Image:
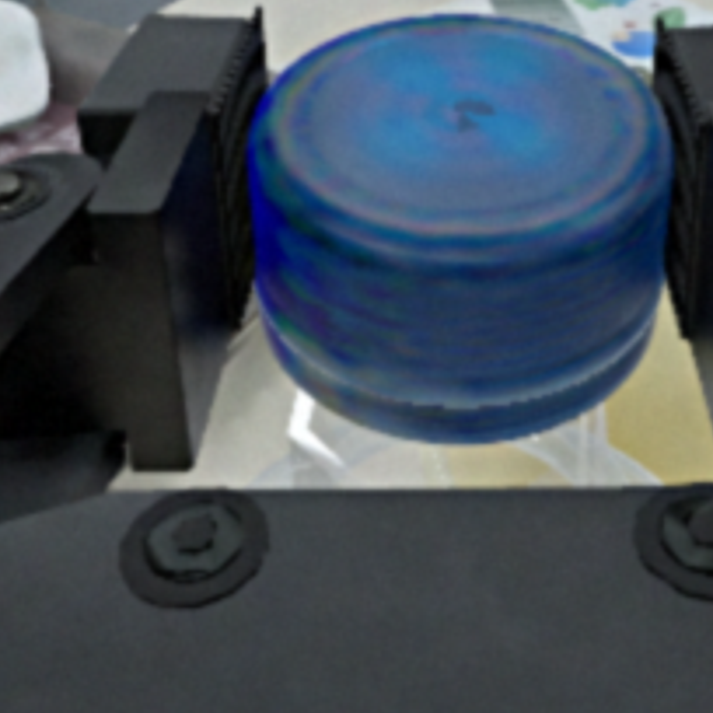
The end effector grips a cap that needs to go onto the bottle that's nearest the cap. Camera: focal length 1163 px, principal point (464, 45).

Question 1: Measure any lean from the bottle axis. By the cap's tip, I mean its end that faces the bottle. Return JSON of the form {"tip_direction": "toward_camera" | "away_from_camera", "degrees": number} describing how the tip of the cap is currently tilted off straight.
{"tip_direction": "away_from_camera", "degrees": 4}
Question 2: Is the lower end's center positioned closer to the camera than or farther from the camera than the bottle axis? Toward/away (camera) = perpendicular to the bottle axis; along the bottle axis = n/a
Farther
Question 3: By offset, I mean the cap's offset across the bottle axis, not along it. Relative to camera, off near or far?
Far
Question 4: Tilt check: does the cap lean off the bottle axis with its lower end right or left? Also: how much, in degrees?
Left, 1°
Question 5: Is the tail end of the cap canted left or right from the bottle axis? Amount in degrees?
Right, 1°
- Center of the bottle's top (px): (451, 391)
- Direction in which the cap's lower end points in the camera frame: [-0.02, 0.85, 0.53]
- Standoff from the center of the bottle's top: 7.5 mm
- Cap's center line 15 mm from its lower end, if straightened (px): (457, 128)
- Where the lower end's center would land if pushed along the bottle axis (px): (458, 359)
